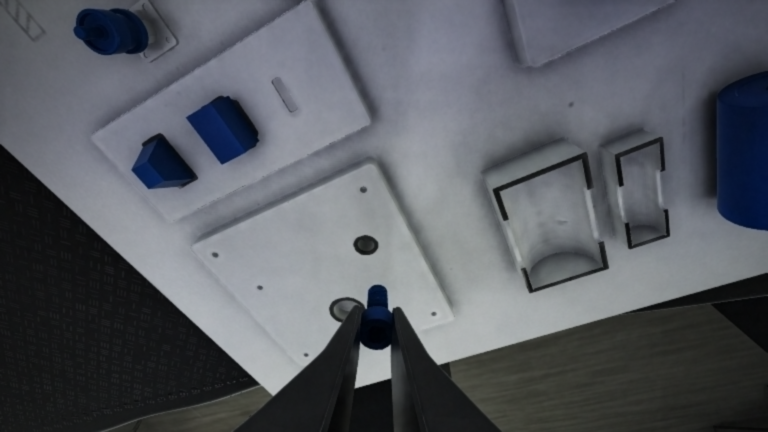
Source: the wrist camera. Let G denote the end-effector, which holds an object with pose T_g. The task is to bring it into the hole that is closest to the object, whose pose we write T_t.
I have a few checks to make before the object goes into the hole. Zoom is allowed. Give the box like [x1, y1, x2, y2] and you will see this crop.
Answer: [290, 200, 460, 370]
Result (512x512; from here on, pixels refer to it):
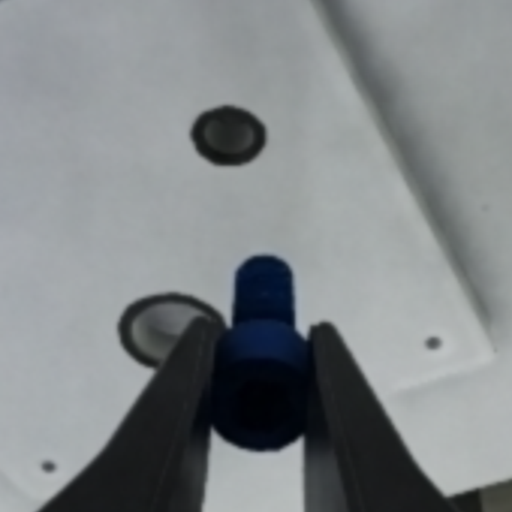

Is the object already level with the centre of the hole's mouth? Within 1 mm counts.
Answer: No
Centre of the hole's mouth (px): [228, 136]

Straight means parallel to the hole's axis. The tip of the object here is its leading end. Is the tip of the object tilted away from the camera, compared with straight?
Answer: Yes
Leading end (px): [264, 278]

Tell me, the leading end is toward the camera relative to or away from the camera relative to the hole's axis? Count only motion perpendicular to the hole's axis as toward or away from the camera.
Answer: Toward

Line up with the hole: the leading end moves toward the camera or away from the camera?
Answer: Away
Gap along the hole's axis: 35.7 mm
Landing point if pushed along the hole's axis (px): [272, 134]
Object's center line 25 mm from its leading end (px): [259, 389]
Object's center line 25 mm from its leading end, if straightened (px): [256, 425]
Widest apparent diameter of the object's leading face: 58 px
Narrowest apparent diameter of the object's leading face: 51 px
